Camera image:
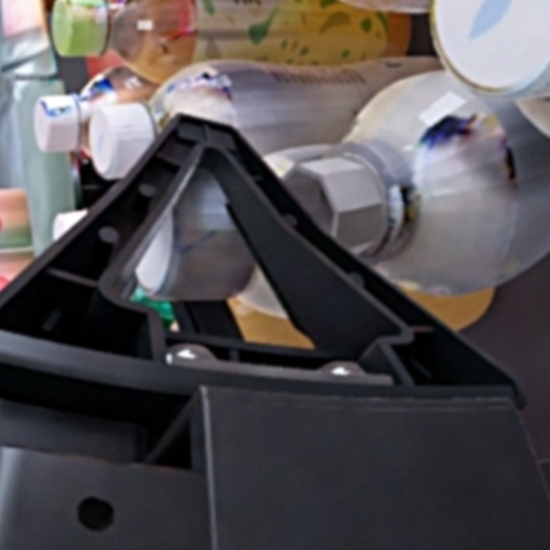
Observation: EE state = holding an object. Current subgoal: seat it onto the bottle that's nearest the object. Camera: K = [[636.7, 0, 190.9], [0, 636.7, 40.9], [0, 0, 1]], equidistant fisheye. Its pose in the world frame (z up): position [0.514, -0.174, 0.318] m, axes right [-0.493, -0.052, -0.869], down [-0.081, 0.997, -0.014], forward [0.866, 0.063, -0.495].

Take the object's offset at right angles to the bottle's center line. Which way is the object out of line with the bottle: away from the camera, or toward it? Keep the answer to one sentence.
It is out of line toward the camera.
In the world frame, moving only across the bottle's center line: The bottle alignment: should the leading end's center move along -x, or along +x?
+x
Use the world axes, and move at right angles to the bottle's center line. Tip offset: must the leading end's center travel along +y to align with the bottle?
yes
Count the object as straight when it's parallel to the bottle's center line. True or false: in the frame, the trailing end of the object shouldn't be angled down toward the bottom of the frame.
False
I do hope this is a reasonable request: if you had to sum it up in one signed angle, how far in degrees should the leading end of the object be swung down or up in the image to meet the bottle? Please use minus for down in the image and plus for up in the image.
+8.6°
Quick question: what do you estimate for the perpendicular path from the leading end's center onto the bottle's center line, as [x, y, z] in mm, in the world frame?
[3.5, 1.7, 0.0]
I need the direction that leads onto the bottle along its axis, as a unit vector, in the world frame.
[0.00, 0.00, -1.00]
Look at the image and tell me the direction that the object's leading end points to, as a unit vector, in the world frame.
[-0.16, 0.09, -0.98]
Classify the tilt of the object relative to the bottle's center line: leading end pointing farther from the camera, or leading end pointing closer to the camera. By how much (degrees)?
6.2° closer
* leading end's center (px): (230, 227)
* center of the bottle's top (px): (302, 215)
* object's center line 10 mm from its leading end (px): (186, 227)
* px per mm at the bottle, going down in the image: 4.1
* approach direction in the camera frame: [0.87, 0.01, 0.50]
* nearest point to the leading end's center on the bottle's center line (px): (220, 229)
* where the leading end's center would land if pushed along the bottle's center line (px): (313, 212)
